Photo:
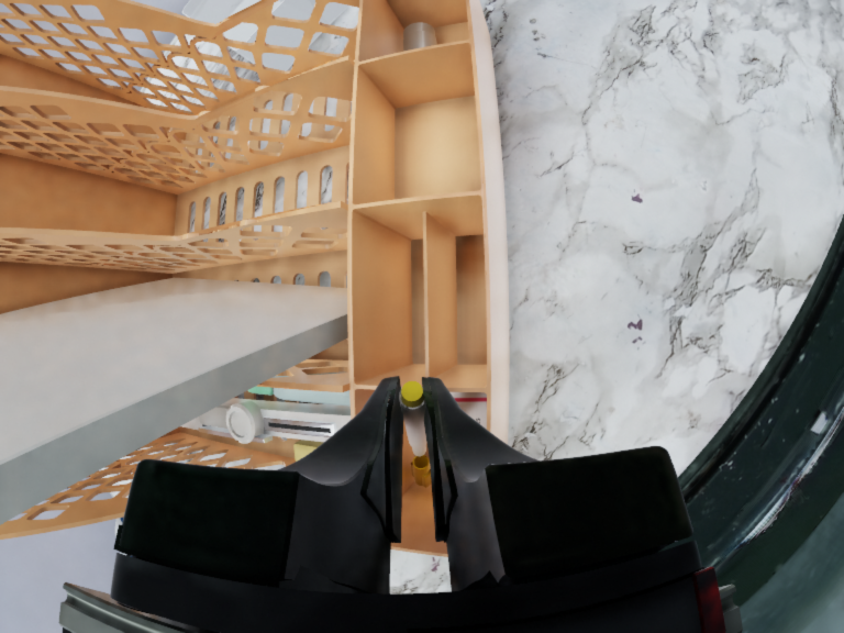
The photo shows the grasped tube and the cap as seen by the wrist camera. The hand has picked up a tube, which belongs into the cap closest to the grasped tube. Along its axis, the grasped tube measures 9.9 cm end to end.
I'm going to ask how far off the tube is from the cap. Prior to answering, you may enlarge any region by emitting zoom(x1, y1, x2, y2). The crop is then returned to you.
zoom(360, 400, 470, 510)
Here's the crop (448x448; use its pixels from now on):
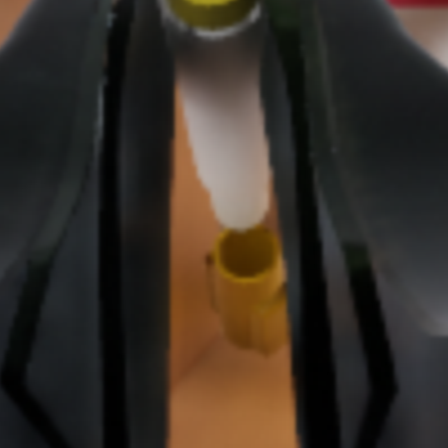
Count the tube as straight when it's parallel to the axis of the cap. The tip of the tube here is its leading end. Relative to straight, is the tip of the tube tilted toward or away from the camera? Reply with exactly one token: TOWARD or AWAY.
AWAY
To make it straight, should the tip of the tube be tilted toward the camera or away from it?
The tip should be tilted 13.8° toward the camera.
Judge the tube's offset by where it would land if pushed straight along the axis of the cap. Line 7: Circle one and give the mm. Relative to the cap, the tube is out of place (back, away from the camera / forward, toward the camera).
Back, away from the camera, 3.0 mm
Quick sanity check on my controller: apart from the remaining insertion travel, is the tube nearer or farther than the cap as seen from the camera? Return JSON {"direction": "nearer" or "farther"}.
{"direction": "farther"}
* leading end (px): (240, 204)
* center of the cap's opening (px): (246, 252)
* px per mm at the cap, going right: 7.0
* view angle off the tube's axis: 11.5°
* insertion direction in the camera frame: [0.03, 0.70, 0.71]
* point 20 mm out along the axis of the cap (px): (241, 193)
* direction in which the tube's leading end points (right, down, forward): [0.02, 0.51, 0.86]
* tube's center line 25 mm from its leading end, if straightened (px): (233, 120)
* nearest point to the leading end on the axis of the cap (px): (244, 222)
